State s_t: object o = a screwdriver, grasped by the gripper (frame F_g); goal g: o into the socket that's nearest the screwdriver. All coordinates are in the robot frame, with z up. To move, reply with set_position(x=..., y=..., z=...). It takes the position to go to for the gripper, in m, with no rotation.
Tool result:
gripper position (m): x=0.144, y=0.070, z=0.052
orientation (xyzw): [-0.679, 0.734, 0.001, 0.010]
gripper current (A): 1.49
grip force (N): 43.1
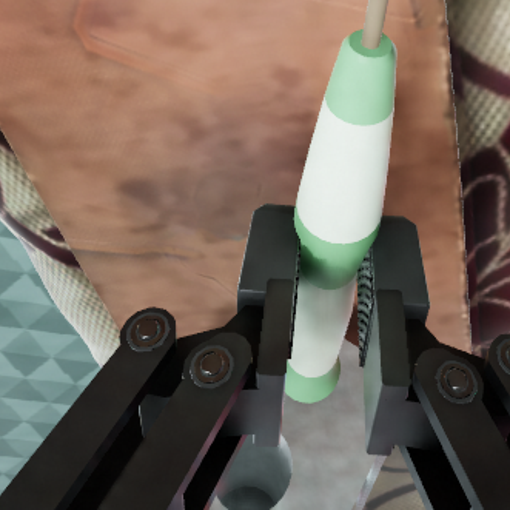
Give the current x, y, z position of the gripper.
x=0.144, y=0.070, z=0.052
